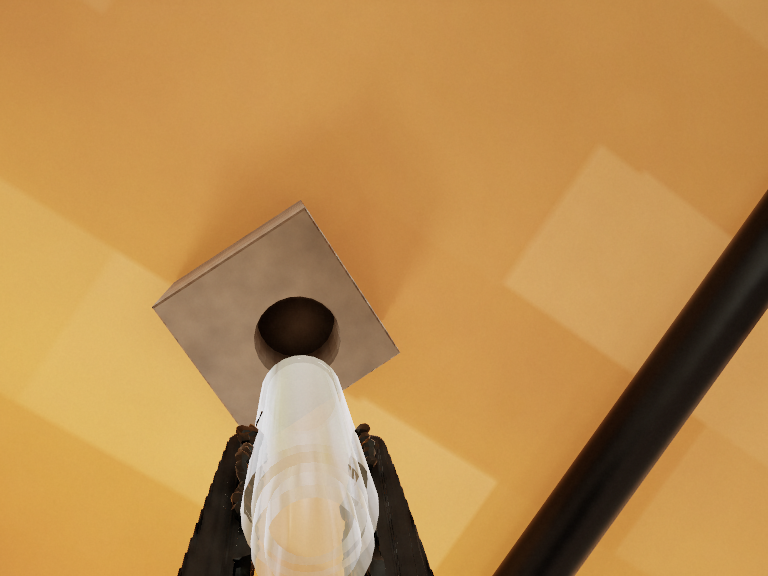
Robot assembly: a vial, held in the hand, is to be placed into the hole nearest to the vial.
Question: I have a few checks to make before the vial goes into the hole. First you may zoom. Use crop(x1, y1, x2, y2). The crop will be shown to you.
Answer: crop(90, 160, 460, 530)
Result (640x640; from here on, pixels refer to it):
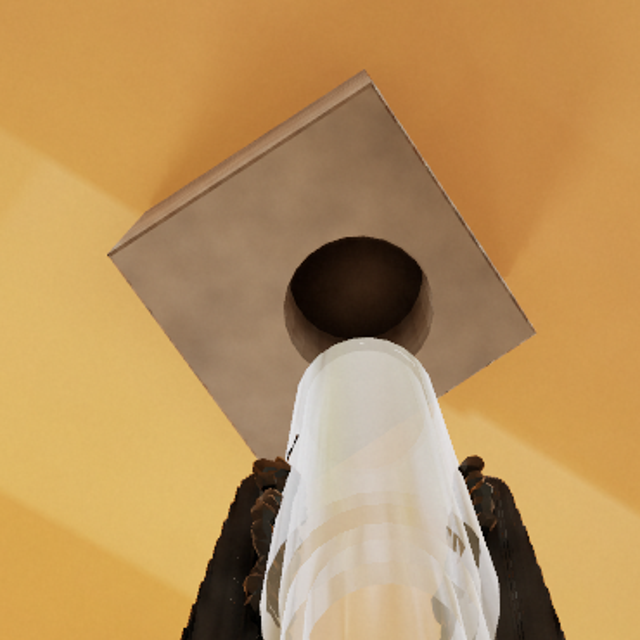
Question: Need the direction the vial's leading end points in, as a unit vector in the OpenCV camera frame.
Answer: [-0.13, -0.07, 0.99]
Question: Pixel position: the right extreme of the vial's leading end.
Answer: [434, 402]
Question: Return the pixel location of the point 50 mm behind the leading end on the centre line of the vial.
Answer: [375, 530]
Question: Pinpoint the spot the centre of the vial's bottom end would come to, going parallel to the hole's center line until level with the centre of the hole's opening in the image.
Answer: [361, 352]
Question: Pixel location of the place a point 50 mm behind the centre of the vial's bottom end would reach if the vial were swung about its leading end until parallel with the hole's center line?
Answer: [380, 580]
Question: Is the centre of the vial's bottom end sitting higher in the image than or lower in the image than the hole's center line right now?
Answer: lower
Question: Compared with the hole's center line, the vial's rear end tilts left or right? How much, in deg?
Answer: left, 0.4°
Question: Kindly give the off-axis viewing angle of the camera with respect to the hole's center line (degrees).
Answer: 13.3°
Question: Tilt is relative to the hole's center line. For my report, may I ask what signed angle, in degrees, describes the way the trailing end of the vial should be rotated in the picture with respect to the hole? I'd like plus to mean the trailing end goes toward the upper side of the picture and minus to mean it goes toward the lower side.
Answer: -5.2°
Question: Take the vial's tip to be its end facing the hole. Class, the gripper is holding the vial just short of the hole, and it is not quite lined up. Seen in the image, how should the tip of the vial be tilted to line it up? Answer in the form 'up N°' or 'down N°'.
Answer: up 5.2°
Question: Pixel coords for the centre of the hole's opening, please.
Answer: [359, 309]
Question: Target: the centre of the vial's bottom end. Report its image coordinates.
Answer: [365, 404]
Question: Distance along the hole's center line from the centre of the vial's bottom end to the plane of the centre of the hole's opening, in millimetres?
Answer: Can't tell exactly from nearly end-on: roughly 19 to 39 mm. A side view would help.
